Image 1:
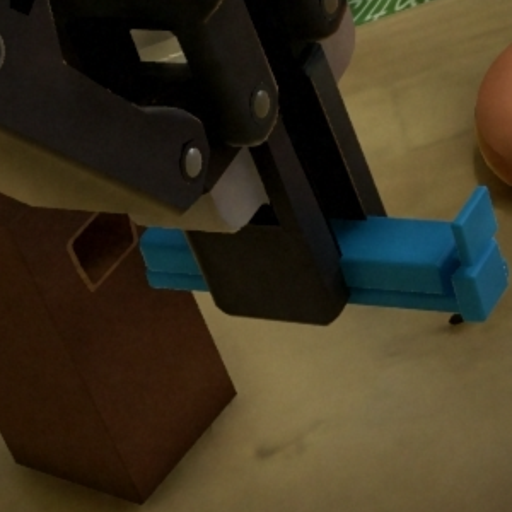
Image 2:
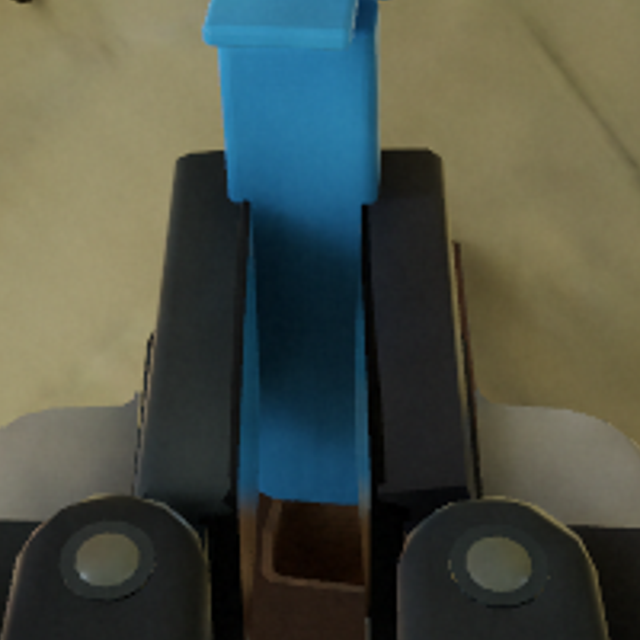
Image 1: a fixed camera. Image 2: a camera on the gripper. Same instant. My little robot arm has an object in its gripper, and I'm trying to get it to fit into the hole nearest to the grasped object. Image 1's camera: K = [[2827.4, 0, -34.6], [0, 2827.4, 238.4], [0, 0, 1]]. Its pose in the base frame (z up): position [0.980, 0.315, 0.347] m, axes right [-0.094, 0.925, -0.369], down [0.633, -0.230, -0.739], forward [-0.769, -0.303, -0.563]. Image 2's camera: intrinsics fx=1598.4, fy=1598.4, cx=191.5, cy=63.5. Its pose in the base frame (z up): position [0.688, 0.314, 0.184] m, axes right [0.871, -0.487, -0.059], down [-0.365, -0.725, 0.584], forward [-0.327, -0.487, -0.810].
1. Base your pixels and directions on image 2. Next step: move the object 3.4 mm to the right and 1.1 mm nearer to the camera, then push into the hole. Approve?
Not yet. Tilt the object's rear end 10.7° to the right, pivoting on its leading end. Twist it 6.0° anticlockwise, as seen from its rear end. Then make that move, and slide it straight in.
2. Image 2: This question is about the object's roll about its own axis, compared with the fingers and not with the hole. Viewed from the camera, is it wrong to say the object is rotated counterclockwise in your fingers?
Yes
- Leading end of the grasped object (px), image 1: [157, 245]
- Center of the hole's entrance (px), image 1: [104, 240]
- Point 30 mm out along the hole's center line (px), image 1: [249, 276]
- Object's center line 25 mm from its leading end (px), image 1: [295, 255]
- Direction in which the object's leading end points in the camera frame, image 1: [-0.80, -0.06, 0.60]
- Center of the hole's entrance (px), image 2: [338, 541]
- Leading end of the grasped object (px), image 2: [319, 468]
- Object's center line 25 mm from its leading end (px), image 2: [311, 271]
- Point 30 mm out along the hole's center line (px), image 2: [397, 319]
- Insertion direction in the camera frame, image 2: [-0.11, 0.80, 0.59]
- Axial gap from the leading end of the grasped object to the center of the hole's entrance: 8.0 mm
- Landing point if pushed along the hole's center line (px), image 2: [306, 522]
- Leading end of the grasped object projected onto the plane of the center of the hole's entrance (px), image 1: [120, 235]
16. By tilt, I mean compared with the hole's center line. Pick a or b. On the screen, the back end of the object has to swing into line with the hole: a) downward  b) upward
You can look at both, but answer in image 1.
a
